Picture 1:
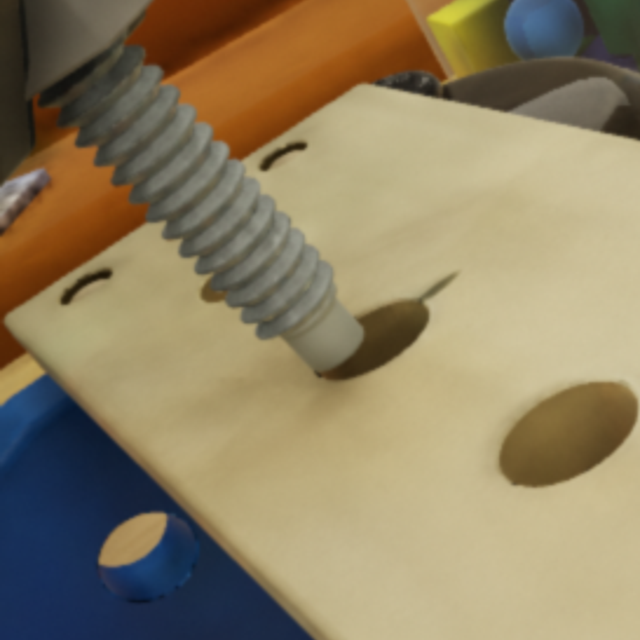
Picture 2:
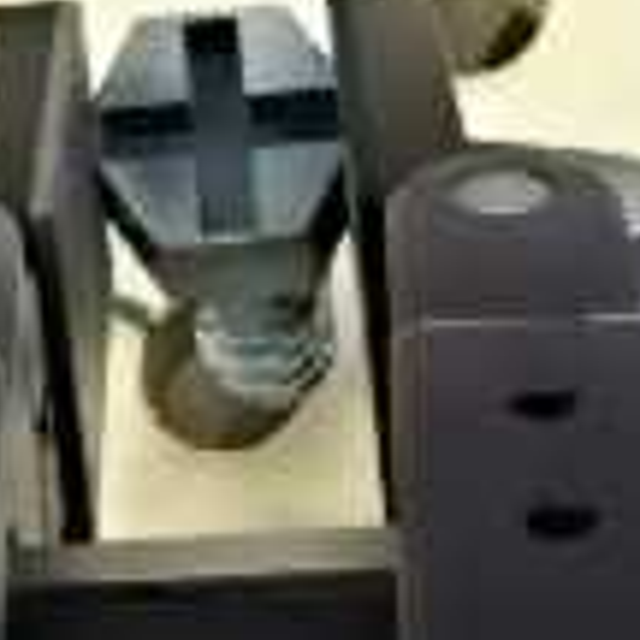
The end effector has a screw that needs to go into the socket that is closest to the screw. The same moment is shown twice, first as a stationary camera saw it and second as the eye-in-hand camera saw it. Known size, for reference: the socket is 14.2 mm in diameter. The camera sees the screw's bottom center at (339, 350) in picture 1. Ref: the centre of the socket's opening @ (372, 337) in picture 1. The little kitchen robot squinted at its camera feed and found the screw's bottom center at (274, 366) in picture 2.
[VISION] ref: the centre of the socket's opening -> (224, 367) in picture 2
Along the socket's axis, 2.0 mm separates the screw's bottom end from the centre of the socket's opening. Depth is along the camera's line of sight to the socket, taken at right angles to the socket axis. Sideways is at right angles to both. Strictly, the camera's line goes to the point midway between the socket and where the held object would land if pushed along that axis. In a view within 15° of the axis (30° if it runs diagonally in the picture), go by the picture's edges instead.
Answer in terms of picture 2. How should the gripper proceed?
Tilt the screw's upper end 2° left and 7° away from the camera, pivoting on its bottom. Shift the screw 4 mm left and 2 mm away from the camera. Then push it straight in.
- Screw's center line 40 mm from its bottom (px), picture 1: (78, 62)
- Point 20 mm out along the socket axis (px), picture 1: (278, 196)
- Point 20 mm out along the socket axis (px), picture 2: (183, 263)
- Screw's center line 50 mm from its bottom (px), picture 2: (221, 131)
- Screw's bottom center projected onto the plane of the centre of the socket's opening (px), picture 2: (278, 376)
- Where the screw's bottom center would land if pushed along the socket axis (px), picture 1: (348, 364)

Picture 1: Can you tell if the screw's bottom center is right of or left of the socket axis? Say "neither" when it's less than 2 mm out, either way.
Left

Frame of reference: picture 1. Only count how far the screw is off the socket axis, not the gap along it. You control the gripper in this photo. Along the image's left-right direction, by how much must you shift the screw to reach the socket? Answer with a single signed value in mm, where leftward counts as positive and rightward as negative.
-4 mm
